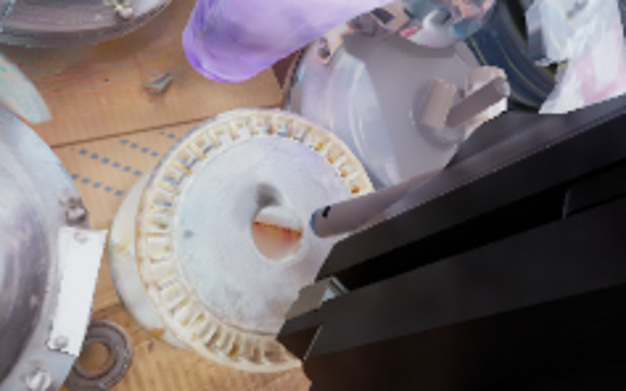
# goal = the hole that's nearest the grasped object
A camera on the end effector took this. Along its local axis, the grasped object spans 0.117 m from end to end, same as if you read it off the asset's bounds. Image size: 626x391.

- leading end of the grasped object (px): [323, 223]
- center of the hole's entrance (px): [278, 232]
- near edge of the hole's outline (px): [252, 239]
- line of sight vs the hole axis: 25°
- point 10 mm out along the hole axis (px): [287, 230]
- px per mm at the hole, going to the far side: 1.9
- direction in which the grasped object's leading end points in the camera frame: [-0.56, 0.21, 0.80]
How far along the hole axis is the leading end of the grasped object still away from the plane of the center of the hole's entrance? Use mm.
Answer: Hard to tell at this size: about 21 to 48 mm. A closer look would help.
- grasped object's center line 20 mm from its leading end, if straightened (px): [347, 217]
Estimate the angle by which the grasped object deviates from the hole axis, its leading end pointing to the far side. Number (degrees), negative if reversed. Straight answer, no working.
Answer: 0
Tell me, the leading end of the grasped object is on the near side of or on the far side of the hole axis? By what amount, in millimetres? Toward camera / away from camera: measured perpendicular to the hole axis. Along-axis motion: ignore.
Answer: 7 mm to the far side
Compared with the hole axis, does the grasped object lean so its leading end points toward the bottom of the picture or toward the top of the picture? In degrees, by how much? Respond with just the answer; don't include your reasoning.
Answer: 1° down
